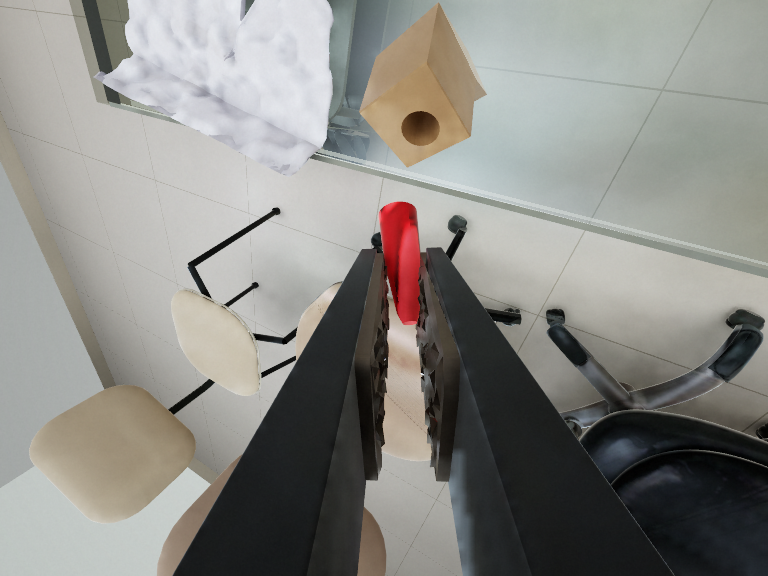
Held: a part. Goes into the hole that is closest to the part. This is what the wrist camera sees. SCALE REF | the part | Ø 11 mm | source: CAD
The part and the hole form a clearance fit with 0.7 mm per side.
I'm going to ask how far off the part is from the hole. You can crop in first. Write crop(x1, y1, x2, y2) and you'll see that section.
crop(260, 40, 630, 410)
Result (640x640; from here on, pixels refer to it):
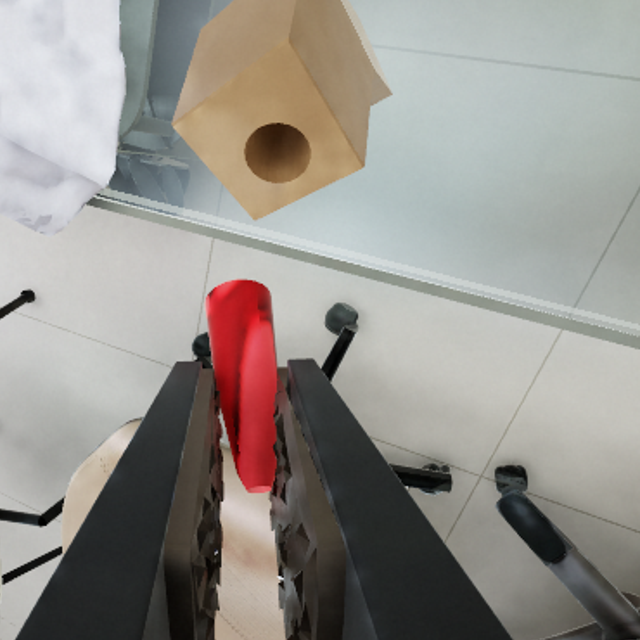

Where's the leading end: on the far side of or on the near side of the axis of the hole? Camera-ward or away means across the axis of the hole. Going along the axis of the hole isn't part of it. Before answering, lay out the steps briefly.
Leading end at (238, 301), hole at (277, 154)
Gap along the axis ≈ 32.6 mm
Pushed straight in, it lands at (265, 161)
Its miss has a component of 9.0 px to the far side
Scale that way ≈ 4.75 px/mm
Offset = 9.0 / 4.75 = 1.9 mm
Final answer: far side

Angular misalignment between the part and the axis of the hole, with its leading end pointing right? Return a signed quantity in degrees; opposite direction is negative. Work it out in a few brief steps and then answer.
Leading end at (238, 301)
30 mm back along its center line: (257, 475)
If it were straight, that would be at (204, 473)
The difference has a component of 52.1 px right
At about 7.08 px/mm, that's 52.1 / 7.08 = 7.4 mm
Its rear end leans asin(7.4 / 30) = 14° that way, so its leading end points left
Final answer: -14

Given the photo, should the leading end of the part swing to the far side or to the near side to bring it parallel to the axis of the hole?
near side

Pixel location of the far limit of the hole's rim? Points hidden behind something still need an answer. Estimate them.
(271, 182)

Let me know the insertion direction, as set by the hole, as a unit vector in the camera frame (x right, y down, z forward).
[0.18, -0.91, 0.38]

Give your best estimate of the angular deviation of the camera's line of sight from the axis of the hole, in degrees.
38°

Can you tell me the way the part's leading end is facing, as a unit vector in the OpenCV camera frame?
[-0.07, -0.91, 0.40]

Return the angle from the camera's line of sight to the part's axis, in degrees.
53°
